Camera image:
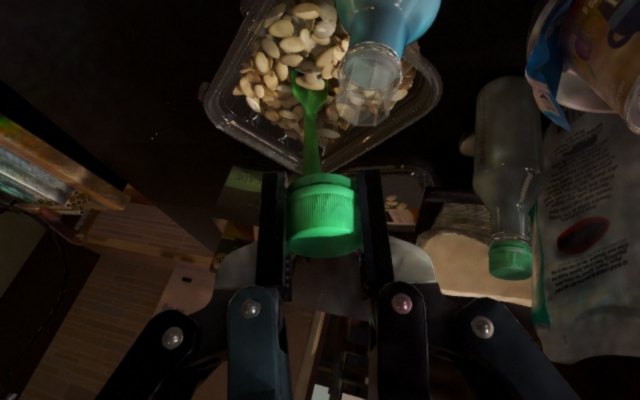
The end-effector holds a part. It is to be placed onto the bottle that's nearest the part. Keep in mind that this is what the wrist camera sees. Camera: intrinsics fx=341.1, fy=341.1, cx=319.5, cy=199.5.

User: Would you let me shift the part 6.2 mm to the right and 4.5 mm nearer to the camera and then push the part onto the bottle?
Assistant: Not yet. Swing the part's rear end 15 degrees to the left and 3 degrees further from the camera, pivoting on its leading end. Then make that move, and guide it straight on.
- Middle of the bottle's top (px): (361, 108)
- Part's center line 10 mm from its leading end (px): (323, 219)
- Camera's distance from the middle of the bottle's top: 13.3 cm
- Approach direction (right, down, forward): [0.23, -0.86, 0.45]
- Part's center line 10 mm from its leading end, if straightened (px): (315, 219)
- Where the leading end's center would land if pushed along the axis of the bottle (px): (344, 112)
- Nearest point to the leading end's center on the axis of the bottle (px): (342, 191)
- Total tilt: 15 degrees
